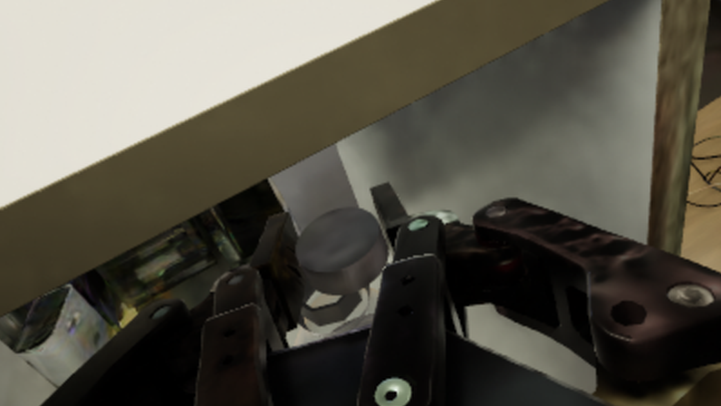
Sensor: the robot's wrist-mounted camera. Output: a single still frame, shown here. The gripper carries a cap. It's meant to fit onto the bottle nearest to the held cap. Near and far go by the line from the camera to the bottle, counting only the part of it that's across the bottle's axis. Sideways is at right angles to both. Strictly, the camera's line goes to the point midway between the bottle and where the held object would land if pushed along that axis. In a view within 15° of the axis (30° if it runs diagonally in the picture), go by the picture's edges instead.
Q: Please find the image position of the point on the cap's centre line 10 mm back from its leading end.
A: [337, 239]

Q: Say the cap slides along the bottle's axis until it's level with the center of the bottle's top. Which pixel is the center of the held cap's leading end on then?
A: [352, 273]

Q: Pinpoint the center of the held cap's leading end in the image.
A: [347, 260]

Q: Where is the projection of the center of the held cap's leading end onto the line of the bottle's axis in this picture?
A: [318, 270]

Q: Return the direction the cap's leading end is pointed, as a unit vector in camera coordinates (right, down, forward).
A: [0.29, 0.78, 0.56]

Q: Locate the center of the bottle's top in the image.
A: [324, 283]

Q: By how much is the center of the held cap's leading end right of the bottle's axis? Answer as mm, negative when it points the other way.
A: 9.9

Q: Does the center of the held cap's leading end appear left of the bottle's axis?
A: no

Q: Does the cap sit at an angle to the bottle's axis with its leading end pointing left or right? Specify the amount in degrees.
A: 1° right
